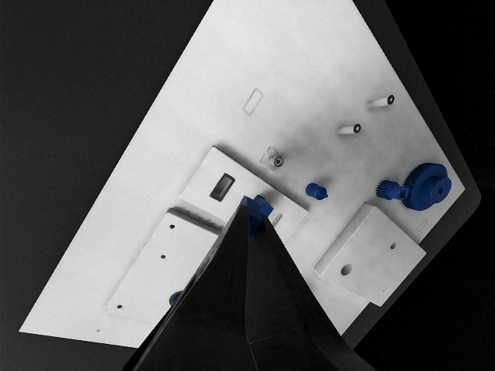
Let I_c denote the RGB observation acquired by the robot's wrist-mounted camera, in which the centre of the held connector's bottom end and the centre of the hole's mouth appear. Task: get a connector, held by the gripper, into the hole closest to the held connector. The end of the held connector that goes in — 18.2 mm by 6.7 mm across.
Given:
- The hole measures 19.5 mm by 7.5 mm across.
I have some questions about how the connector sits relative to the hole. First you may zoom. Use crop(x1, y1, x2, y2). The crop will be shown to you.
crop(190, 130, 290, 230)
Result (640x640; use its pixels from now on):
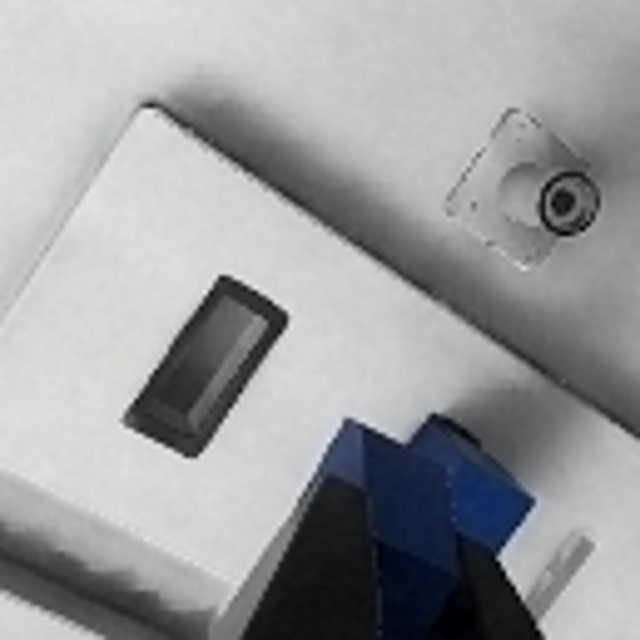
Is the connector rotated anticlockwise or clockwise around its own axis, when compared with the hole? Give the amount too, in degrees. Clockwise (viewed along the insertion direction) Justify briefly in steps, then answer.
Across its leading end, its midline runs from [292, 573] to [373, 428]
Matched to the hole, that would run from [286, 569] to [379, 431]
So it's rolled about 5° anticlockwise
Answer: Anticlockwise, 5 degrees
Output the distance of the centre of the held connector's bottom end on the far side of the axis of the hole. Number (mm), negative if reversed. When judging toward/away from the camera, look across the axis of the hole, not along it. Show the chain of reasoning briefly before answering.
Leading end at [332, 501], hole at [208, 368]
Gap along the axis ≈ 30.5 mm
Pushed straight in, it lands at [288, 412]
Its miss has a component of 70.2 px further from the camera
Scale that way ≈ 6.96 px/mm
Offset = 70.2 / 6.96 = 10.1 mm
Answer: 10.1
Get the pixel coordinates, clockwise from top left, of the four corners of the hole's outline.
[224, 293], [272, 323], [191, 440], [143, 414]
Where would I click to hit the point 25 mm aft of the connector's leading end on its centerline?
[384, 602]
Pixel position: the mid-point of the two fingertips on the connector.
[364, 537]
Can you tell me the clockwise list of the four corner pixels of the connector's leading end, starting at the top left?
[346, 414], [399, 441], [319, 584], [265, 561]
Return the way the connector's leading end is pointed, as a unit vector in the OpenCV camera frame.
[-0.21, -0.19, 0.96]
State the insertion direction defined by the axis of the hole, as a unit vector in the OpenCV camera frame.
[-0.23, -0.26, 0.94]
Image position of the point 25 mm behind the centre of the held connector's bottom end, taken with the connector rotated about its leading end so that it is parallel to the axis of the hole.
[392, 621]
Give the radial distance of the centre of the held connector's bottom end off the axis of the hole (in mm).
12.8 mm
